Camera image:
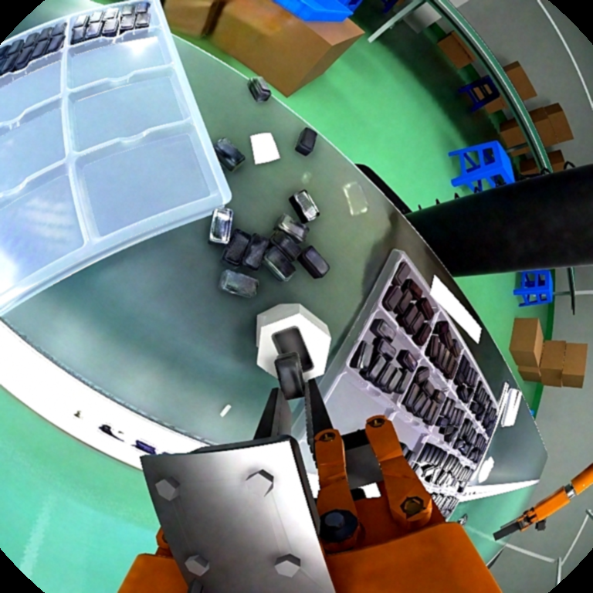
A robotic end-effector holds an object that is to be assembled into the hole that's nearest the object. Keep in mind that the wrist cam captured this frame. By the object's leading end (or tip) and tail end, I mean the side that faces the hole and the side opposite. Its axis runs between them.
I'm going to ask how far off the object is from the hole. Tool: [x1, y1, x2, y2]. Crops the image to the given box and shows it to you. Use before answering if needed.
[230, 300, 360, 430]
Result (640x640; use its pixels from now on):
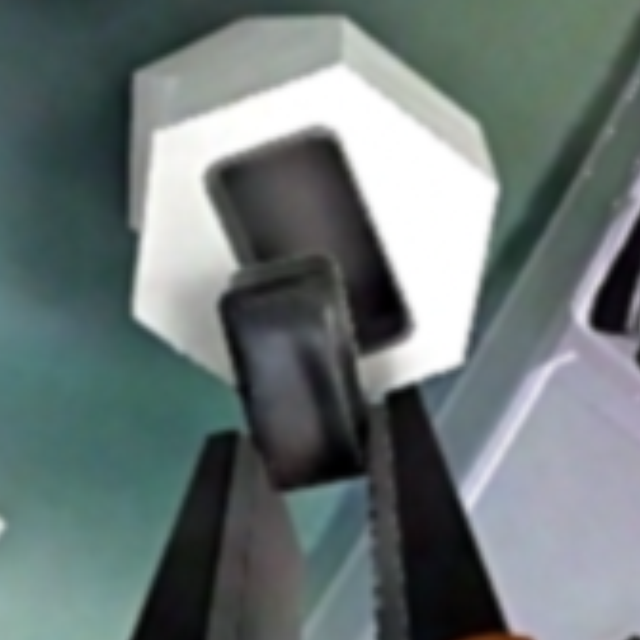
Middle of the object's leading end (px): [302, 358]
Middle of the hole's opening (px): [310, 255]
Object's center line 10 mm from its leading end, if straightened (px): [299, 395]
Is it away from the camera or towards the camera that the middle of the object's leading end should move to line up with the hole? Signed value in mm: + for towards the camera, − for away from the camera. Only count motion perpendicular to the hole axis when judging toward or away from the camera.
13.4
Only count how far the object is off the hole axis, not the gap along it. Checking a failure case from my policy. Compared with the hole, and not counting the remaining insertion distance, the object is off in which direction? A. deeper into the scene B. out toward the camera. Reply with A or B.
A
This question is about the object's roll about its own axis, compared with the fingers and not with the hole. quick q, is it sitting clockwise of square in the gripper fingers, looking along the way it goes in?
yes
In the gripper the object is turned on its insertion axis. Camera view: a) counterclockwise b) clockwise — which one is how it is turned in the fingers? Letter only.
b
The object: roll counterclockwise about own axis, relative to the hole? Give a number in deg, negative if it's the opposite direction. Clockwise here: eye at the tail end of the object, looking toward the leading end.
-8.1
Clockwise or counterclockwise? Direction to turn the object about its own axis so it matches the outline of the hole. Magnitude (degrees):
8.1° counterclockwise
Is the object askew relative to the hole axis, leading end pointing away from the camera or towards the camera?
Away
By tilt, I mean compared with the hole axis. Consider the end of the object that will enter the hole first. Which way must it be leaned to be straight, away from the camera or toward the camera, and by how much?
Toward the camera, 9.2°
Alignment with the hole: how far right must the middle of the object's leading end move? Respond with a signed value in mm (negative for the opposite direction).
0.1
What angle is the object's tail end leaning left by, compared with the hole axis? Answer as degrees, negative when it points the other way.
1.1
